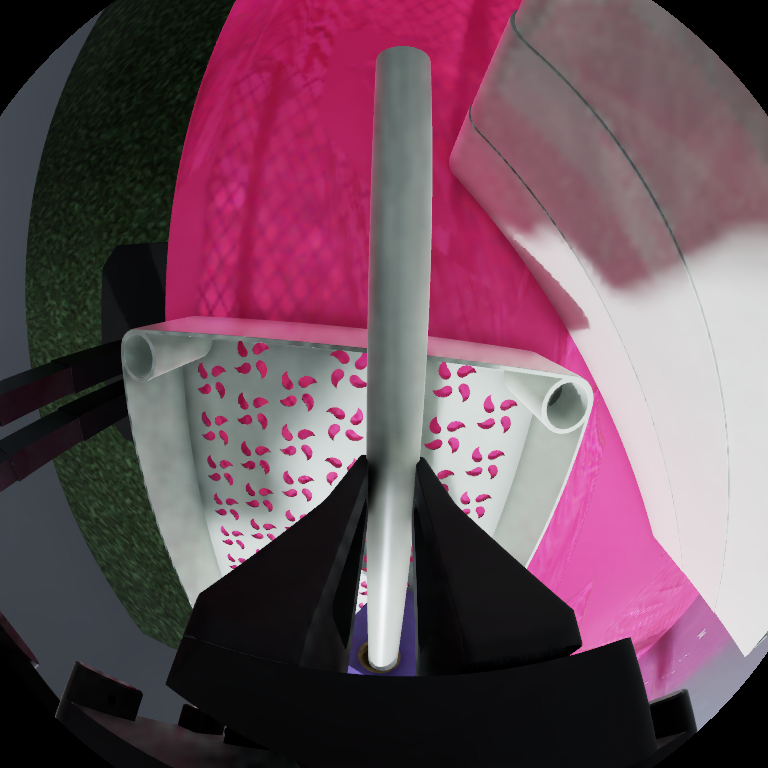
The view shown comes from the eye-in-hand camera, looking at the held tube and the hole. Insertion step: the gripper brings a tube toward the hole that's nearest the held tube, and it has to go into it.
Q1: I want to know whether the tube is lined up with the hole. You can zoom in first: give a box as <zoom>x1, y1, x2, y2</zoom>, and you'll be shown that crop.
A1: <zoom>320, 600, 420, 700</zoom>
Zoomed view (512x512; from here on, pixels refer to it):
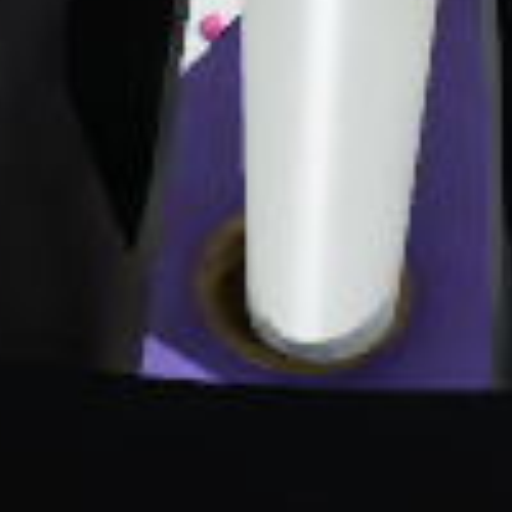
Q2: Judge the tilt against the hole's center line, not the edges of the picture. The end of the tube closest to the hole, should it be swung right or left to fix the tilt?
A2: It should be swung left.
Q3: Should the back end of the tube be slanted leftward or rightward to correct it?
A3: It should be slanted rightward.
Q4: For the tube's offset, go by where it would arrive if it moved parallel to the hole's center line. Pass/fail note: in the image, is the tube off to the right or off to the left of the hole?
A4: Off to the right
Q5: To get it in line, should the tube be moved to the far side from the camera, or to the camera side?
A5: To the far side from the camera, 2.6 mm.
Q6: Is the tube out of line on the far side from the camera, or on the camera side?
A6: On the camera side, 2.6 mm.
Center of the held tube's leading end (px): (321, 302)
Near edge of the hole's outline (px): (284, 357)
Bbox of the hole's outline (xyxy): [213, 213, 393, 359]
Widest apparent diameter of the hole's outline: 181 px
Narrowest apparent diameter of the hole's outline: 145 px
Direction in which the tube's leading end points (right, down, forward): [-0.02, 0.96, 0.28]
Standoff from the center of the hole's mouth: 1.3 mm
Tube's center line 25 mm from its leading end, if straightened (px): (345, 216)
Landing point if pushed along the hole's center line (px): (320, 306)
